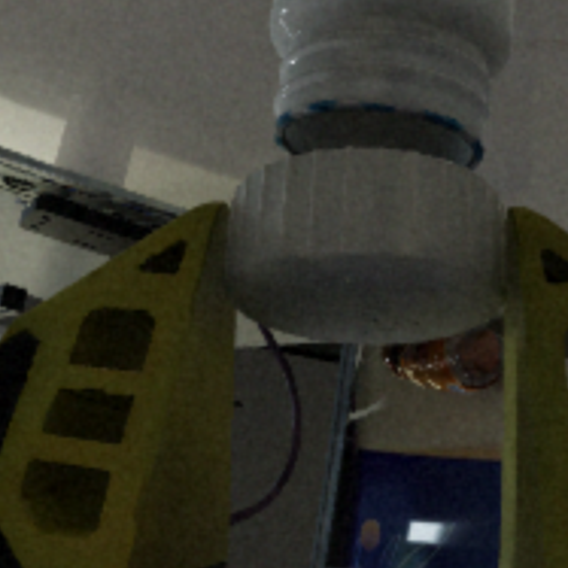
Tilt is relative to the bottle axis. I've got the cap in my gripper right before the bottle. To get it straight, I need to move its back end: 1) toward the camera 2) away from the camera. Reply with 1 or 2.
2

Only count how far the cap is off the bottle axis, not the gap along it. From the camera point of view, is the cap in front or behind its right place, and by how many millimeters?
In front, 5.9 mm

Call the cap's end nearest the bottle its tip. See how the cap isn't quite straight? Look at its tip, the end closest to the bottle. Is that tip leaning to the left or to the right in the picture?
Left

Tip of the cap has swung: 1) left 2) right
1
